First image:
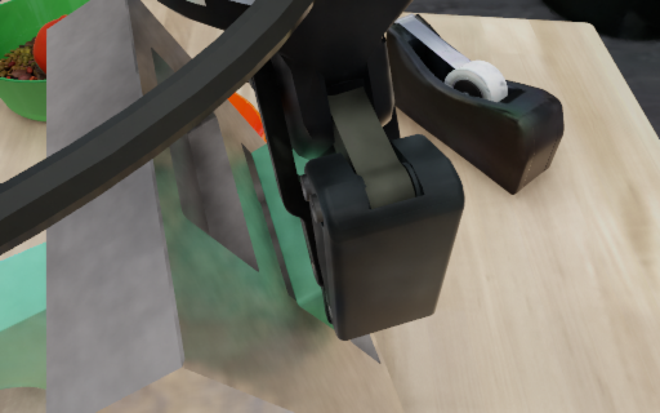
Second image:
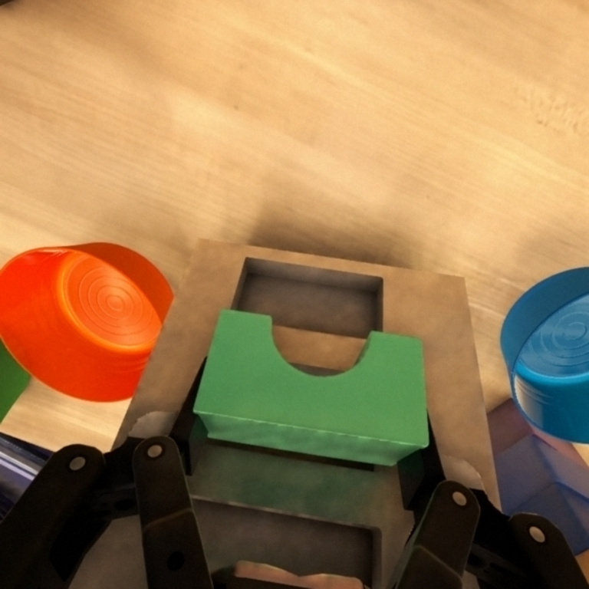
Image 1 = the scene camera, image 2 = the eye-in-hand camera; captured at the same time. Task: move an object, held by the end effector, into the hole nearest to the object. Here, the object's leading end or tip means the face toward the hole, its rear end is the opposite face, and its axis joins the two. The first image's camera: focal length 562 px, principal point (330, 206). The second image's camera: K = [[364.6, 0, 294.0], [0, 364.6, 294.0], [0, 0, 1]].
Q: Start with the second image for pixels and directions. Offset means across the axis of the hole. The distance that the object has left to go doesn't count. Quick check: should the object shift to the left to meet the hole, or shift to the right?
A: It should shift to the left.

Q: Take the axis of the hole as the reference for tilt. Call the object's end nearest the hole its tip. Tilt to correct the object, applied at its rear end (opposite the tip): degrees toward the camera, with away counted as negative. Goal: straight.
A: -2°

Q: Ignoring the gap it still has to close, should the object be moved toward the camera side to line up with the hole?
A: Yes

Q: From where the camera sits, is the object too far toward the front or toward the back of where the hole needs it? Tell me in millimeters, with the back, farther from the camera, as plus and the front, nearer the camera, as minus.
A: +2 mm

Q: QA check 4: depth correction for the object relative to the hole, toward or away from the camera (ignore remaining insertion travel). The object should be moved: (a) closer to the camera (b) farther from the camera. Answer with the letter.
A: a
